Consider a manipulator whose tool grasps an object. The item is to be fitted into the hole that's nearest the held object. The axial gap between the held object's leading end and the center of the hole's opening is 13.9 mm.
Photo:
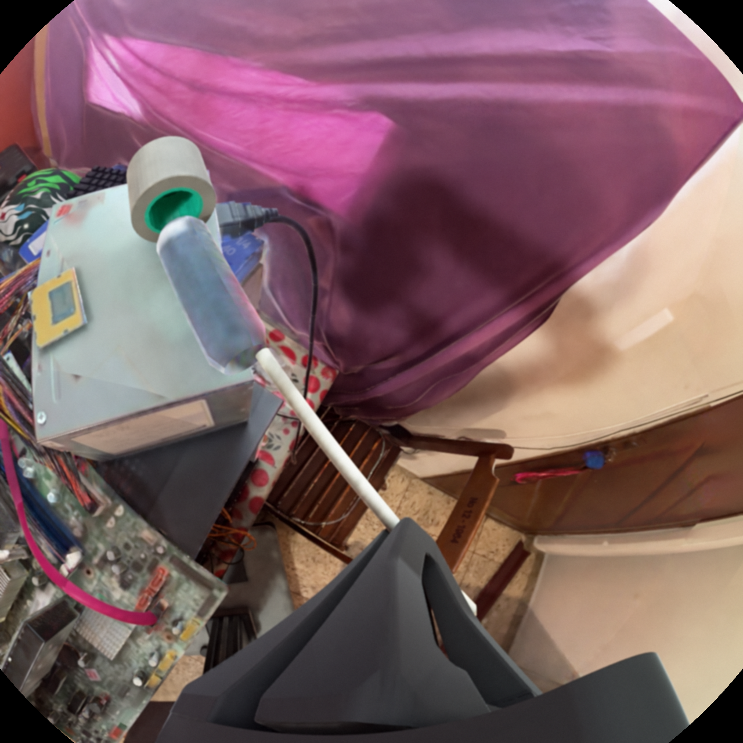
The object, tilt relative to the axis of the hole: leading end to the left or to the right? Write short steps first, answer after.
Leading end at x=178, y=232
50 mm back along its center line: x=229, y=325
If it were straight, that would be at x=212, y=336
The difference has a component of 20.2 px to the right
At about 2.96 px/mm, that's 20.2 / 2.96 = 6.8 mm
Its back end leans asin(6.8 / 50) = 8° that way, so its leading end points to the left
Answer: left

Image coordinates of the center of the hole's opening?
x=174, y=211

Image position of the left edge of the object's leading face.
x=158, y=242

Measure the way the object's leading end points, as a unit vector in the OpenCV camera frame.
[-0.59, -0.80, 0.11]

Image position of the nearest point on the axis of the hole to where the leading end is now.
x=179, y=233

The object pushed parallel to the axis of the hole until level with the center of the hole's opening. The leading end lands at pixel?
x=173, y=211

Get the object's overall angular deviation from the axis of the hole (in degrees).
8
